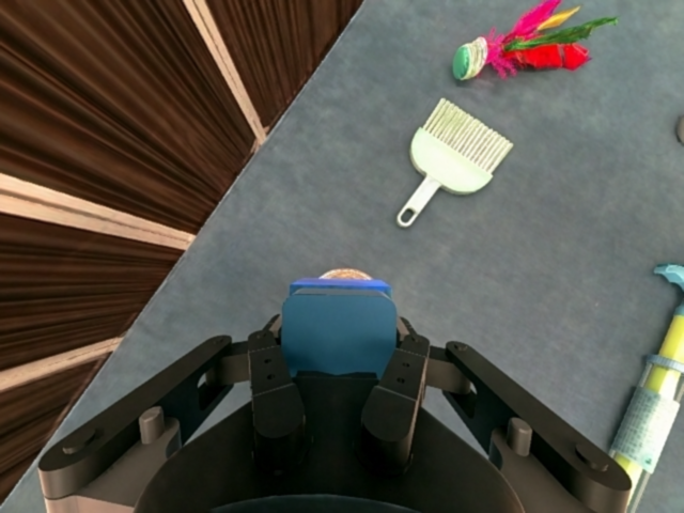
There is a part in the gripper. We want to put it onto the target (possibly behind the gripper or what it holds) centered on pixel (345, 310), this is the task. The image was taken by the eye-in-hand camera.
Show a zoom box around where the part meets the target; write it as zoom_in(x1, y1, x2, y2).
zoom_in(270, 240, 440, 410)
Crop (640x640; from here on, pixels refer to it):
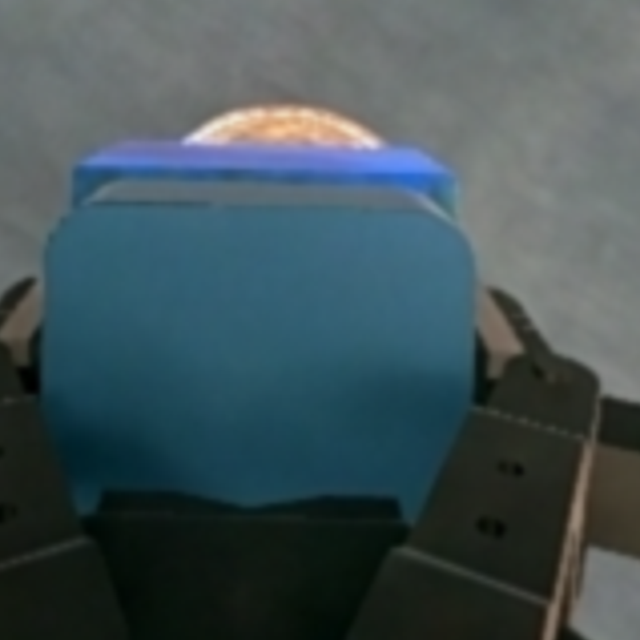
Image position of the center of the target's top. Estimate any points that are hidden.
[282, 262]
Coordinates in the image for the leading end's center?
[264, 294]
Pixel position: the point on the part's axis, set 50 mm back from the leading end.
[256, 398]
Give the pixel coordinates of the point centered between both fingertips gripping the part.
[262, 307]
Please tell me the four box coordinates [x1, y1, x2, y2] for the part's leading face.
[112, 140, 418, 448]
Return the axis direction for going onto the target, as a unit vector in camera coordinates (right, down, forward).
[0.01, 0.12, 0.99]
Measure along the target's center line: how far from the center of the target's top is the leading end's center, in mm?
Unclear when looking along the axis: about 26 to 48 mm. A side view would help.
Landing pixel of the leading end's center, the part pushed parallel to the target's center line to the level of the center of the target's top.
[267, 266]
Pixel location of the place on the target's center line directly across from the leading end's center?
[283, 289]
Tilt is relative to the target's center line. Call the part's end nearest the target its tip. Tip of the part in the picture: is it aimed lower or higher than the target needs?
higher
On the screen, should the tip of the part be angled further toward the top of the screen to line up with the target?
No
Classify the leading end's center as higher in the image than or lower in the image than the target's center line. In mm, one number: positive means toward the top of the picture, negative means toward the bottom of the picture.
-1
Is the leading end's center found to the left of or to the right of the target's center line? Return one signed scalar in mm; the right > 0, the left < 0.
-4
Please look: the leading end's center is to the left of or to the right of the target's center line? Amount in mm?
Left, 4 mm
